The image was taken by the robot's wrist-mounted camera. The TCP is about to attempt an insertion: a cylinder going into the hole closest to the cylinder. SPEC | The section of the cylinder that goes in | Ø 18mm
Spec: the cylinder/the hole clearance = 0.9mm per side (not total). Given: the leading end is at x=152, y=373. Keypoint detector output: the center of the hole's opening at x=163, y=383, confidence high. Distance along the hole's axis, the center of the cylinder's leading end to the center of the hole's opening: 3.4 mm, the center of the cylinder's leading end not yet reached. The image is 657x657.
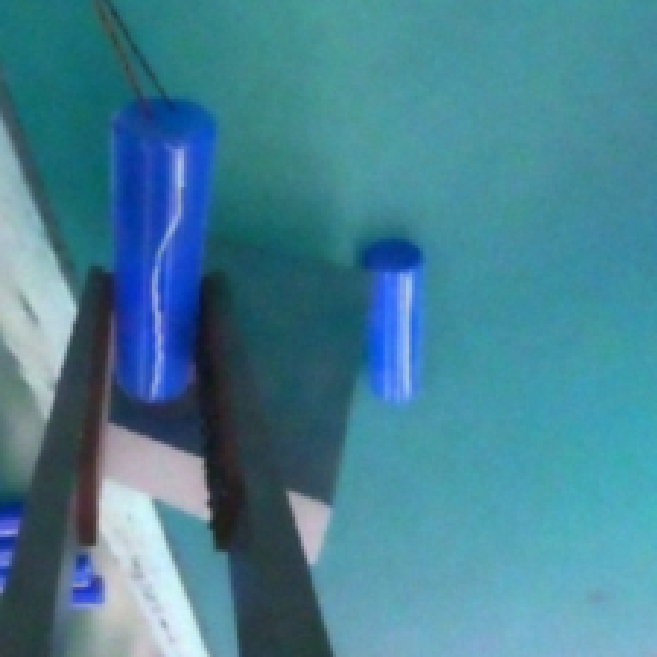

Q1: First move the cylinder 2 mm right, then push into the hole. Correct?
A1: Not yet. Tilt the cylinder's rear end 3° left, pivoting on its leading end. Then make that move, and guide it straight in.

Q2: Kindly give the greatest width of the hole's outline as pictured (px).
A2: 81

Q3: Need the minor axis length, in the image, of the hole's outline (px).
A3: 65

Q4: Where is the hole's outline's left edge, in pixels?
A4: x=122, y=384

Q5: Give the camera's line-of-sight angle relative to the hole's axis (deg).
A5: 40

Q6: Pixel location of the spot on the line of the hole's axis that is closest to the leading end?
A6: x=163, y=373

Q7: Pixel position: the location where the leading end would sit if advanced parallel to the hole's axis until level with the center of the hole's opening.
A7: x=153, y=383
